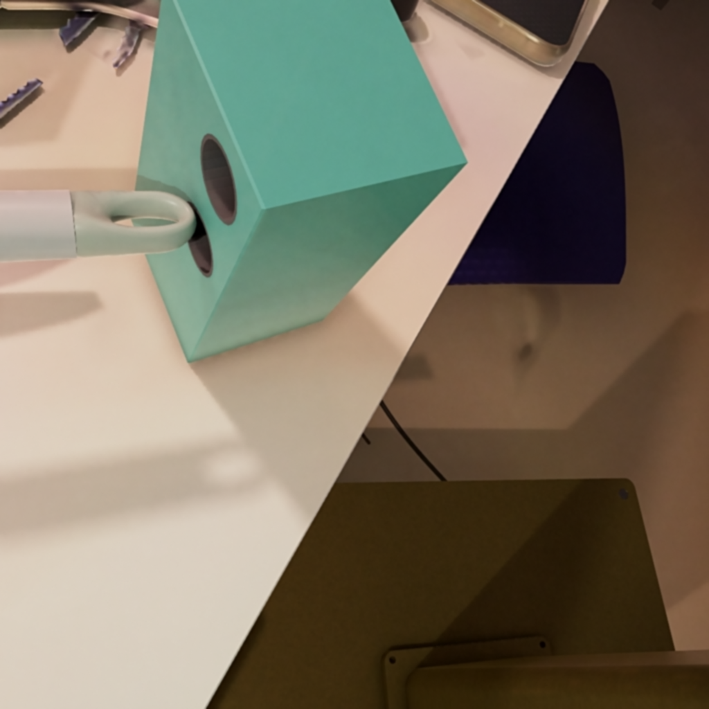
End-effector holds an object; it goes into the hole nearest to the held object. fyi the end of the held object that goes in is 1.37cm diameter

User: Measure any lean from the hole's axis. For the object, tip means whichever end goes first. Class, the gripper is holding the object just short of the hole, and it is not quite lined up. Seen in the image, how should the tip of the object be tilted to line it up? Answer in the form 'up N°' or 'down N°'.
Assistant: up 11°
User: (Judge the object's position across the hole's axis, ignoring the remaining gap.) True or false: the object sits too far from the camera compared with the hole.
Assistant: False
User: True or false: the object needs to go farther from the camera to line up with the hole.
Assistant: True
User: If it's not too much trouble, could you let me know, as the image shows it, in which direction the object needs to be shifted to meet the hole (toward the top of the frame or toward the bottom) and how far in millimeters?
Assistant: Toward the bottom of the frame, 4.1 mm
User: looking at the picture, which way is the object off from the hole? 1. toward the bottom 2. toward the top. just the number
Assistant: 2
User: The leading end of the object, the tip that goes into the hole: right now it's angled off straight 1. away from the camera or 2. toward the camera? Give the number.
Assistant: 2
